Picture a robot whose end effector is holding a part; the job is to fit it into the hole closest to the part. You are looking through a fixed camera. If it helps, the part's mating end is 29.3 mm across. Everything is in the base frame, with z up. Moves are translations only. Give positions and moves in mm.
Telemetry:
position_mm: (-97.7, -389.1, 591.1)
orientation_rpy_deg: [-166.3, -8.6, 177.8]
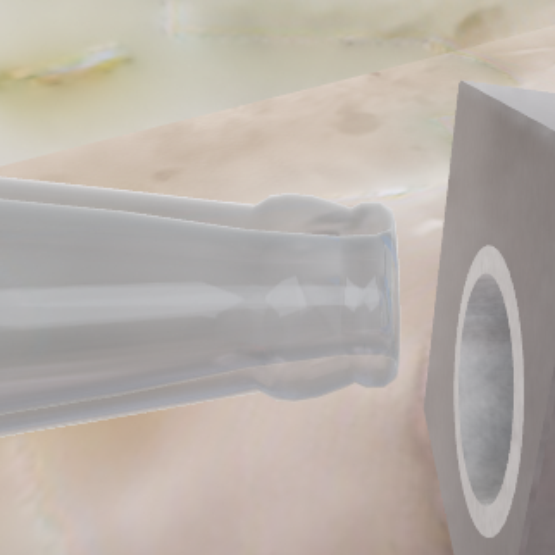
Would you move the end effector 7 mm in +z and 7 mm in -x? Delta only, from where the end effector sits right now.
(-7.0, 0.0, 7.0)

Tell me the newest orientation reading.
[-166.3, -8.6, 177.8]
